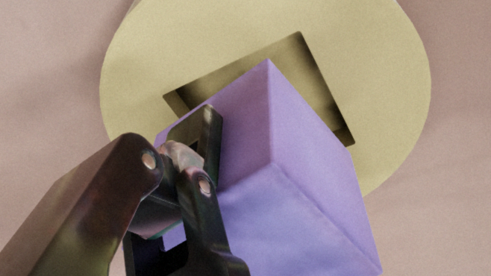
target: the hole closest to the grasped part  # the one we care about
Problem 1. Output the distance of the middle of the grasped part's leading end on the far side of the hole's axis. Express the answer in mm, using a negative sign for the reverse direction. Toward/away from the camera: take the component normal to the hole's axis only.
2.9
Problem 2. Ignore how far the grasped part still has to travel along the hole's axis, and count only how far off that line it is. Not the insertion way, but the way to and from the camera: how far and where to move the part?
2.9 mm closer to the camera
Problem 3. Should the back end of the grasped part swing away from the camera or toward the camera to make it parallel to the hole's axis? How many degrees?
Away, 1.1°
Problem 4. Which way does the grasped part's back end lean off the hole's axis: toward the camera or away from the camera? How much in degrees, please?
Toward, 1.1°
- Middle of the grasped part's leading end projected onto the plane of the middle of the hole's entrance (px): (253, 125)
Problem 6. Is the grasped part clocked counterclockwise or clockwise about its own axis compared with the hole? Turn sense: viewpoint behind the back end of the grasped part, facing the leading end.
Counterclockwise
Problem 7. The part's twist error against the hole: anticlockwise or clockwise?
The twist error is anticlockwise.
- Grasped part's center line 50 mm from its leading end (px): (252, 235)
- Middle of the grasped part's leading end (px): (253, 143)
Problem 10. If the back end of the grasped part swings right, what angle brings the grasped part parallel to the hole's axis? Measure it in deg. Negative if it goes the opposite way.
0.6
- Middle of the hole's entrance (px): (261, 120)
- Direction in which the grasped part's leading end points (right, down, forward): [0.05, -0.58, 0.81]
